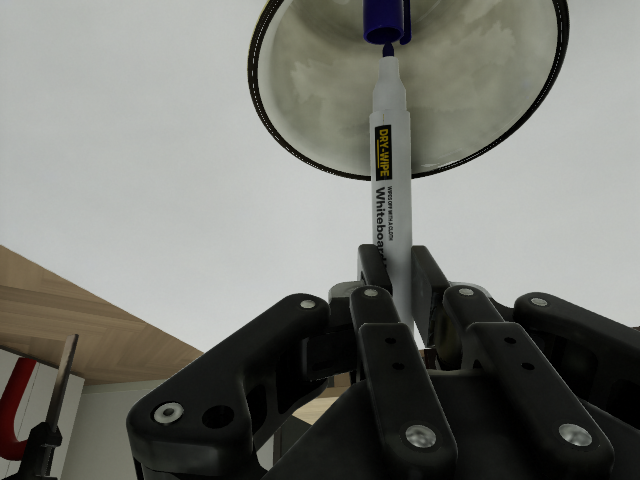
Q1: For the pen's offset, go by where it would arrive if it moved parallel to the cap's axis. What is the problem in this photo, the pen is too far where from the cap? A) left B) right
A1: B

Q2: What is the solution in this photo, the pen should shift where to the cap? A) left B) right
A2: A

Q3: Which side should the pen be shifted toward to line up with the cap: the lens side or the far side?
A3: the far side

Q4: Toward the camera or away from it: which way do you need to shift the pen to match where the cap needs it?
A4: Away

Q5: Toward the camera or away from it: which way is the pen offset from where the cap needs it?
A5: Toward
